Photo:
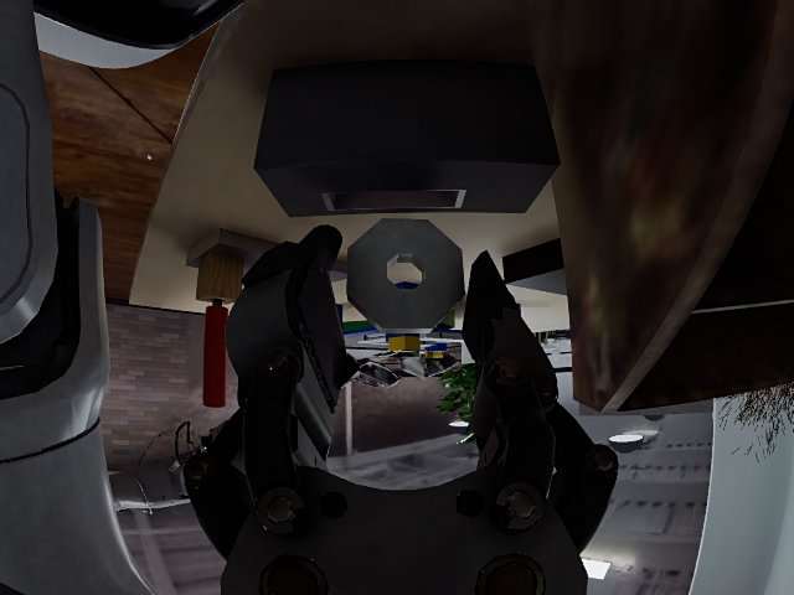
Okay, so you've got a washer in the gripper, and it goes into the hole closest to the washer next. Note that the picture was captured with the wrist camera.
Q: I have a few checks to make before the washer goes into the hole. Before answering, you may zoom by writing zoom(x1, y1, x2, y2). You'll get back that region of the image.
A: zoom(300, 120, 530, 350)
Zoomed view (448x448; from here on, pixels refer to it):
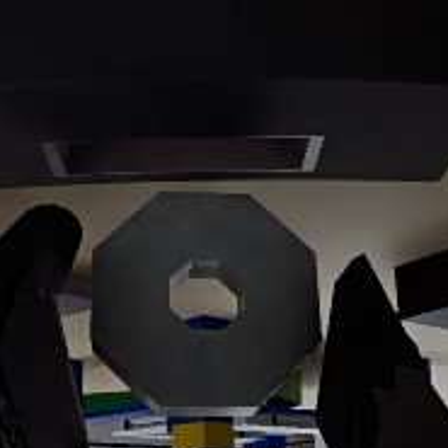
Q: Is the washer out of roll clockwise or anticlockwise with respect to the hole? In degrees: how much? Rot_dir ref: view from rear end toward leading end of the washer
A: 5° clockwise
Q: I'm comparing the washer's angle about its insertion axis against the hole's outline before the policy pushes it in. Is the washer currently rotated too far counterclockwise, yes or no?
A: No.
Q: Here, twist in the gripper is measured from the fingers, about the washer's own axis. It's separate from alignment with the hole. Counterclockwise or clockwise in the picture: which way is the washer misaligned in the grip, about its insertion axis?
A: clockwise
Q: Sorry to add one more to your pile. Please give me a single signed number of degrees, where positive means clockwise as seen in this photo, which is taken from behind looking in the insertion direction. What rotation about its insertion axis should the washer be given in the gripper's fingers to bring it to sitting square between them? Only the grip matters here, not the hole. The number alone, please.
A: -6
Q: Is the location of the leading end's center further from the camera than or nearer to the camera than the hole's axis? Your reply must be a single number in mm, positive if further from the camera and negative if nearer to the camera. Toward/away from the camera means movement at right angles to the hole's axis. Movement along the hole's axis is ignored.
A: 10.2
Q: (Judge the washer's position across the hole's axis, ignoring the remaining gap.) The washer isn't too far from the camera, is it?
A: Yes, it is.
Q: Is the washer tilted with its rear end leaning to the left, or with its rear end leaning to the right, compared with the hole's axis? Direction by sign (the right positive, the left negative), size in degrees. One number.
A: 0
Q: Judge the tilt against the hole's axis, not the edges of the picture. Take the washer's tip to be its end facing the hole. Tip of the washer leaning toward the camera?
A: No
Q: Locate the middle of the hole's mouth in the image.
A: [182, 155]
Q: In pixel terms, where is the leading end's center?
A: [202, 202]
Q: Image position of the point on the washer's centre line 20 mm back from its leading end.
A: [204, 302]
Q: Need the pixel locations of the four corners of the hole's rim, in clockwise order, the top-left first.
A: [53, 143], [310, 137], [301, 169], [66, 174]
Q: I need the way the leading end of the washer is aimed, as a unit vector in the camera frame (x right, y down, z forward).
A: [-0.01, -0.96, 0.28]
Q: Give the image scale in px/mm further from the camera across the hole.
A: 2.5
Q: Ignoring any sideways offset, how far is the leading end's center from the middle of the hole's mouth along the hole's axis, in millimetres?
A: 5.1 mm
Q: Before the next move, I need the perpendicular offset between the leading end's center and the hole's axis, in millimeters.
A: 10.8
